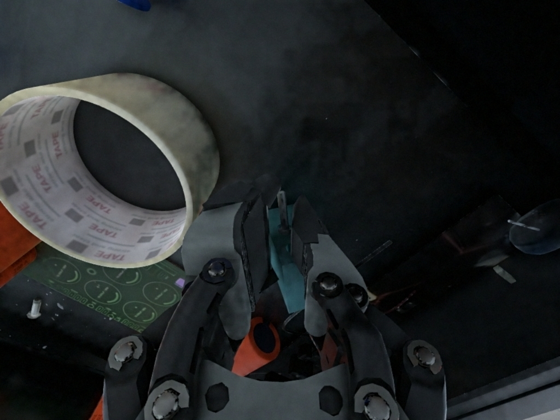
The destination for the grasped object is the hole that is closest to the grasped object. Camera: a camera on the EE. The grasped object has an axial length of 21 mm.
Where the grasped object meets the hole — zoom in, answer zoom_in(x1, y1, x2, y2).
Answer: zoom_in(220, 170, 330, 280)
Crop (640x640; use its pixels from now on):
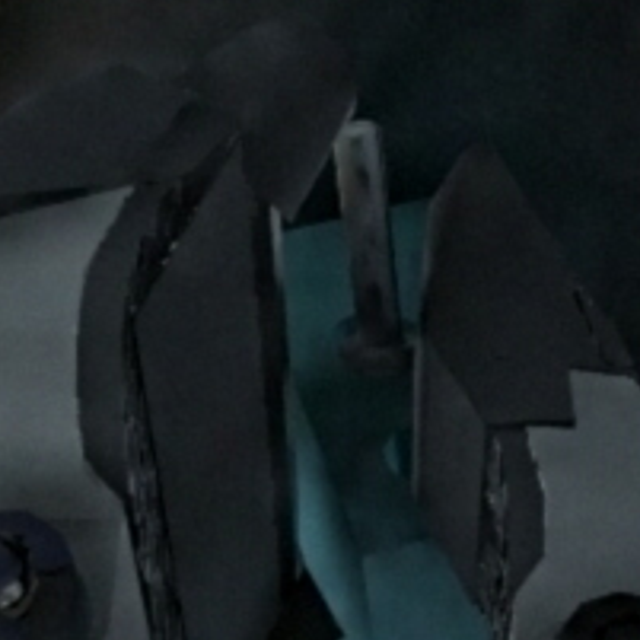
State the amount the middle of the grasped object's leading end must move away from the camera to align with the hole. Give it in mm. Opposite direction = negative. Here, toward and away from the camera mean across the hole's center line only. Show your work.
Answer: Leading end at x=383, y=362, hole at x=436, y=454
Gap along the axis ≈ 6.9 mm
Pushed straight in, it lands at x=391, y=424
Its miss has a component of 34.5 px farther from the camera
Scale that way ≈ 7.3 px/mm
Offset = 34.5 / 7.3 = 4.7 mm
Final answer: -4.7
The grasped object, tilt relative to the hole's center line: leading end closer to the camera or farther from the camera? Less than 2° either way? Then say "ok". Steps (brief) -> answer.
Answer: If it were straight, the grasped object would be seen about 54° from end-on
It's seen about 71° from end-on
Its rear end leans 71 - 54 = 17° farther from the camera, so its leading end points closer to the camera
Final answer: closer
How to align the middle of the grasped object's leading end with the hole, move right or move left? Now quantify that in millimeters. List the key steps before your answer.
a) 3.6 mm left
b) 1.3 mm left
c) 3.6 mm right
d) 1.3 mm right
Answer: Leading end at x=383, y=362, hole at x=436, y=454
Gap along the axis ≈ 6.9 mm
Pushed straight in, it lands at x=391, y=424
Its miss has a component of 41.2 px left
Scale that way ≈ 11.41 px/mm
Offset = 41.2 / 11.41 = 3.6 mm
Final answer: c
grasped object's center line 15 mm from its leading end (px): x=364, y=194
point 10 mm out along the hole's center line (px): x=426, y=361
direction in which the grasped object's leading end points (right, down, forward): [0.11, 0.96, 0.24]
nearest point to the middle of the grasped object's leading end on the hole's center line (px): x=429, y=391
